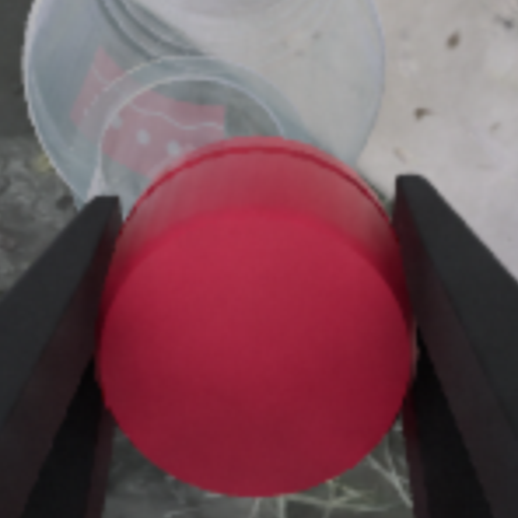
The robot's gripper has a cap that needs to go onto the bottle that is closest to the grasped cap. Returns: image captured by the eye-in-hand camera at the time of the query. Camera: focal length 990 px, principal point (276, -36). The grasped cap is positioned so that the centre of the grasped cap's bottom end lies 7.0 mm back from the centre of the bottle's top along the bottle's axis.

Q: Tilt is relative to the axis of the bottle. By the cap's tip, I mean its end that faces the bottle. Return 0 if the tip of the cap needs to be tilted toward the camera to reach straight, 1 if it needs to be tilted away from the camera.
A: 0
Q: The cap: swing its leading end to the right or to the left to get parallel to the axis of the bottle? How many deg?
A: 2° left
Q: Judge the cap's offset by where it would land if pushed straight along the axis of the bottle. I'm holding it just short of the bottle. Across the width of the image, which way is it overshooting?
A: To the right.
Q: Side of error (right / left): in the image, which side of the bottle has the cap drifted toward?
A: Right
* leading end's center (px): (258, 268)
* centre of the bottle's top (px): (185, 236)
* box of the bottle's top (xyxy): [80, 139, 290, 326]
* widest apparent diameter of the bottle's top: 211 px
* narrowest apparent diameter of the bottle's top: 187 px
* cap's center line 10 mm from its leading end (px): (256, 317)
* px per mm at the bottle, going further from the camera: 7.5
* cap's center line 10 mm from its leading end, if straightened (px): (258, 323)
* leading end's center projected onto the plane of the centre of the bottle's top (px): (257, 236)
